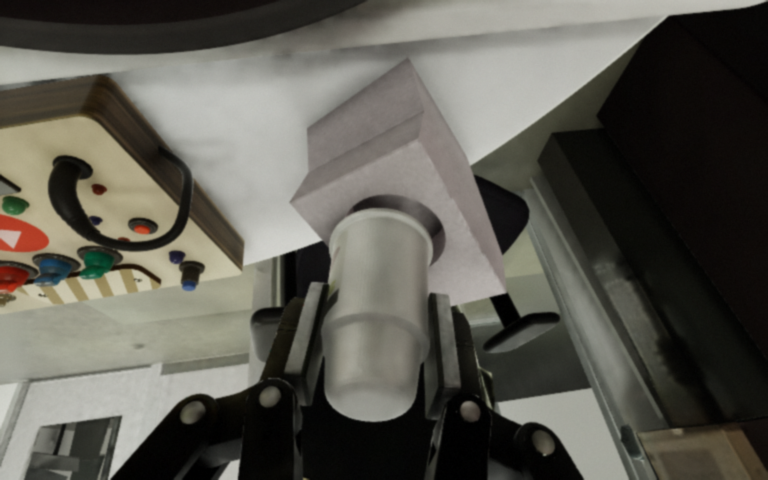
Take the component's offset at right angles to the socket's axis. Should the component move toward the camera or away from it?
toward
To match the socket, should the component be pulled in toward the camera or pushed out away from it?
Pulled in
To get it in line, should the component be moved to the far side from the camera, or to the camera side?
To the camera side, 2.9 mm.
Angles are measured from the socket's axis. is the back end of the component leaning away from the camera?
no
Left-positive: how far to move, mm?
-4.1 mm
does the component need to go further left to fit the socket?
no
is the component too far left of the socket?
yes
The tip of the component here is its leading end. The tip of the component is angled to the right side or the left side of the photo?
It is angled to the left side.
